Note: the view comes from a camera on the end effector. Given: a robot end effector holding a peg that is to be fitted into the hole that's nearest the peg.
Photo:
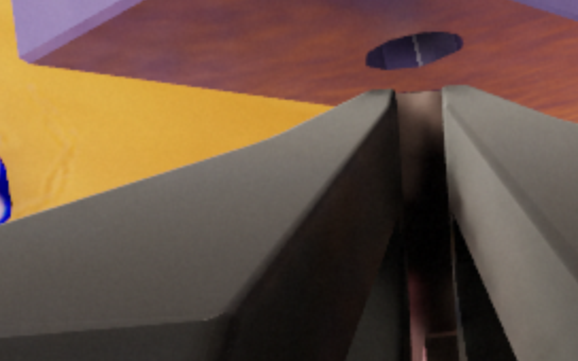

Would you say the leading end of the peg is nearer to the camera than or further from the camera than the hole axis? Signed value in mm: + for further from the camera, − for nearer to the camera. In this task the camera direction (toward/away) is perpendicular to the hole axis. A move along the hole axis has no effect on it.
0
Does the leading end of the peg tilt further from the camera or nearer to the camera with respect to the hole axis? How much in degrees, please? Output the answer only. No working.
18° nearer
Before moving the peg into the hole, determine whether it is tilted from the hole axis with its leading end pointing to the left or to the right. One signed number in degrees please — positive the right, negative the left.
9
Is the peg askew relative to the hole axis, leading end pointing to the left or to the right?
Right
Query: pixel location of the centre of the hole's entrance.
x=414, y=51
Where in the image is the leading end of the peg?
x=419, y=91
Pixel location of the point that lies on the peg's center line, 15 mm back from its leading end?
x=428, y=241
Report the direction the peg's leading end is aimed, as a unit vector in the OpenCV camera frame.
[-0.06, -1.00, -0.04]
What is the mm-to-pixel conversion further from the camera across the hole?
3.2
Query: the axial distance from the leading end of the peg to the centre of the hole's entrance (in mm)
4
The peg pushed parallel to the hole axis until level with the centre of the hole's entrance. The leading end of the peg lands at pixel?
x=410, y=51
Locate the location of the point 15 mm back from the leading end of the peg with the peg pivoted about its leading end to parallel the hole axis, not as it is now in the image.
x=451, y=238
